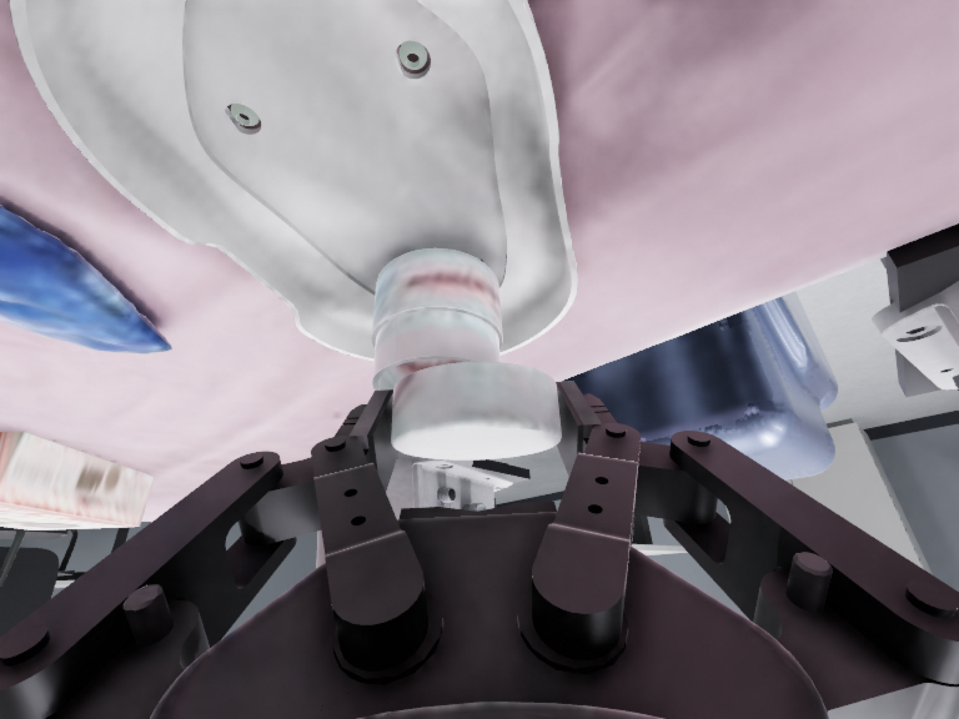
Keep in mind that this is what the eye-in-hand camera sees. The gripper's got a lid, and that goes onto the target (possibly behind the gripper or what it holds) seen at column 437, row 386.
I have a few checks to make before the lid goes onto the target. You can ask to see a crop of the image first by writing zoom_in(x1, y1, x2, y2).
zoom_in(330, 240, 660, 570)
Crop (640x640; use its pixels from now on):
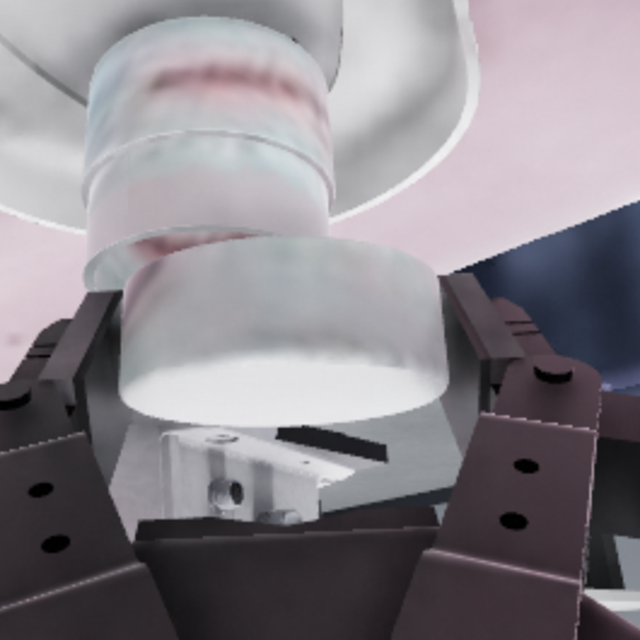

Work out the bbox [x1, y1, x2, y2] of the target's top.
[84, 226, 332, 328]

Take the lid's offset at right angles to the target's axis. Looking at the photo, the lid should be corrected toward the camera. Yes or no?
No

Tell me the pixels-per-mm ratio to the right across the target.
5.5

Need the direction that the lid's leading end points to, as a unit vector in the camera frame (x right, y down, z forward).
[-0.03, -0.92, 0.38]

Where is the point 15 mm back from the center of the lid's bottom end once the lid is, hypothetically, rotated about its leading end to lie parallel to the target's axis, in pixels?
(284,374)

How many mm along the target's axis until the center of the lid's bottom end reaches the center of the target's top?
3.6 mm

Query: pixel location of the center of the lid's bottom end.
(281,293)

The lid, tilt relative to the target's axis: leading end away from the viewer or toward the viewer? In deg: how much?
Toward, 4.9 degrees

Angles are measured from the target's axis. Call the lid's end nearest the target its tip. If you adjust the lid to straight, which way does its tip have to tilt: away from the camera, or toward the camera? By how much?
Away from the camera, 4.9 degrees

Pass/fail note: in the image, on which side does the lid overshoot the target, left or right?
Right

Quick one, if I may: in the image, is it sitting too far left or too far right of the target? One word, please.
right

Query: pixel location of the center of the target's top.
(209,284)

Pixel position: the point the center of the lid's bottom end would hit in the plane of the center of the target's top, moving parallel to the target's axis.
(280,275)
